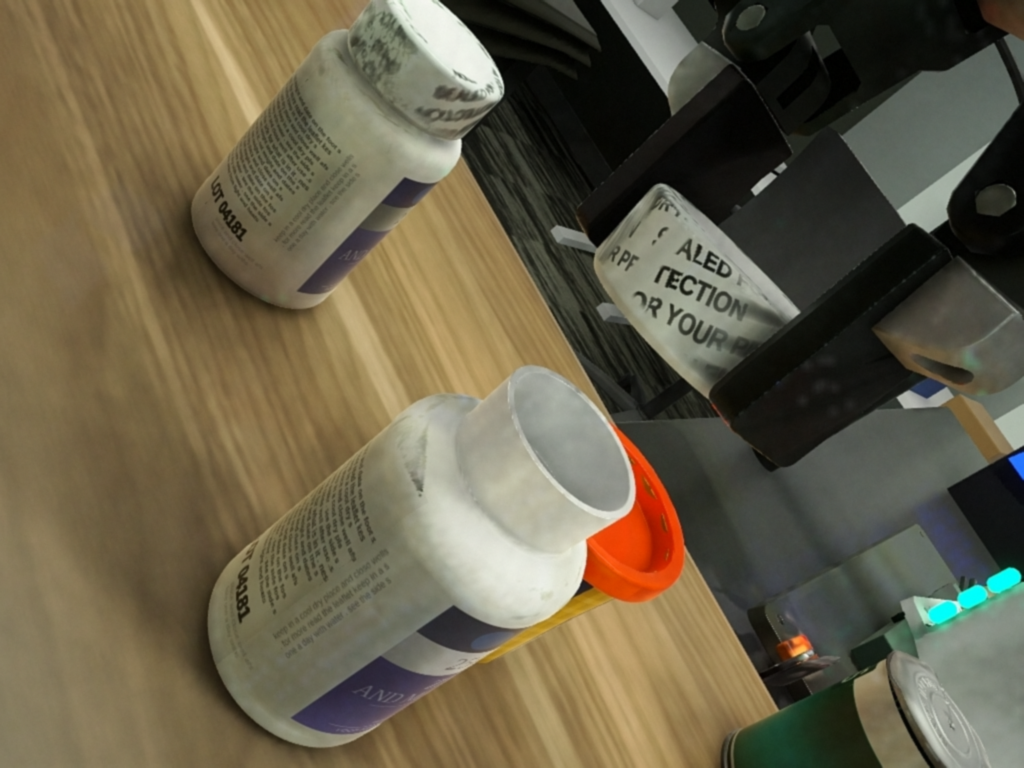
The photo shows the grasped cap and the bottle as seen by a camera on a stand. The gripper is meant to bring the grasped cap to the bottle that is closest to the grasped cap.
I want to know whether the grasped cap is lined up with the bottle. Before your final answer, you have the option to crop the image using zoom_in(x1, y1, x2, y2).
zoom_in(370, 120, 860, 610)
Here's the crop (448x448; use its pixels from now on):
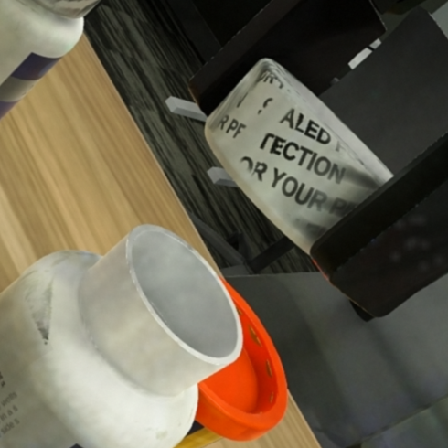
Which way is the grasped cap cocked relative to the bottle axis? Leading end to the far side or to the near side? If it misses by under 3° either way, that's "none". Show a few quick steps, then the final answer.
If it were straight, the grasped cap would be seen about 71° from end-on
It's seen about 81° from end-on
Its tail end leans 81 - 71 = 10° to the far side, so its leading end points to the near side
Answer: near side
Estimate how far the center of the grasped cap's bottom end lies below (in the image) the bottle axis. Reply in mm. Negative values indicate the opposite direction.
-3.6
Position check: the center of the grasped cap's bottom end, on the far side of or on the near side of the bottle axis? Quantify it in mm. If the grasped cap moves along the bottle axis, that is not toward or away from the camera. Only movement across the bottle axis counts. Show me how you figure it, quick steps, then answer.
Leading end at (276, 200), bottle at (187, 291)
Gap along the axis ≈ 22.6 mm
Pushed straight on, it lands at (187, 267)
Its miss has a component of 14.5 px to the far side
Scale that way ≈ 2.32 px/mm
Offset = 14.5 / 2.32 = 6.2 mm
Answer: far side, 6.2 mm
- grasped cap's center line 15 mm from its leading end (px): (336, 141)
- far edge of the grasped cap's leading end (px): (290, 192)
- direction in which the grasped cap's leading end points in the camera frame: [-0.67, 0.68, 0.31]
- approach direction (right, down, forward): [-0.68, 0.56, 0.47]
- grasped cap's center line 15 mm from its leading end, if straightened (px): (341, 150)
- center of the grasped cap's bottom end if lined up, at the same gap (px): (279, 223)
